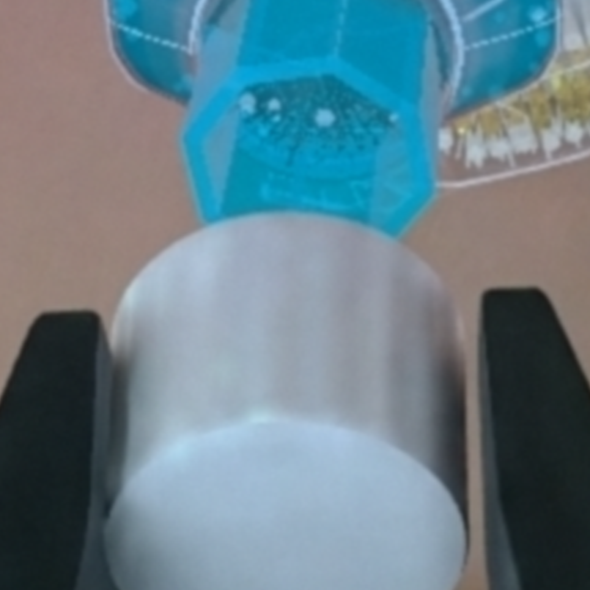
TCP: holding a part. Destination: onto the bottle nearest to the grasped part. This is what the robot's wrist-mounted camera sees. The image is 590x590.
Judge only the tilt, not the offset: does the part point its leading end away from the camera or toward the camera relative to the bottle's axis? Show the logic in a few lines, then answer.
If it were straight, the part would be seen about 37° from end-on
It's seen about 43° from end-on
Its rear end leans 43 - 37 = 6° away from the camera, so its leading end points toward the camera
Answer: Toward
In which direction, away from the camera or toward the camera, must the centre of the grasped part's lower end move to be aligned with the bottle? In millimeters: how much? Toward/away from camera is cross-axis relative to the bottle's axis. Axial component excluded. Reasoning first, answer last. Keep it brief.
Leading end at (288, 345), bottle at (308, 166)
Gap along the axis ≈ 14.7 mm
Pushed straight on, it lands at (307, 222)
Its miss has a component of 55.3 px away from the camera
Scale that way ≈ 12.01 px/mm
Offset = 55.3 / 12.01 = 4.6 mm
Answer: Toward, 4.6 mm
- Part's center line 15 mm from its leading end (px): (285, 513)
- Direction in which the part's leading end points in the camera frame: [0.00, -0.67, 0.74]
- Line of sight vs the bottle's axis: 32°
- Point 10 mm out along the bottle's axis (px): (295, 246)
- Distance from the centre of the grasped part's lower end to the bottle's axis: 4.6 mm
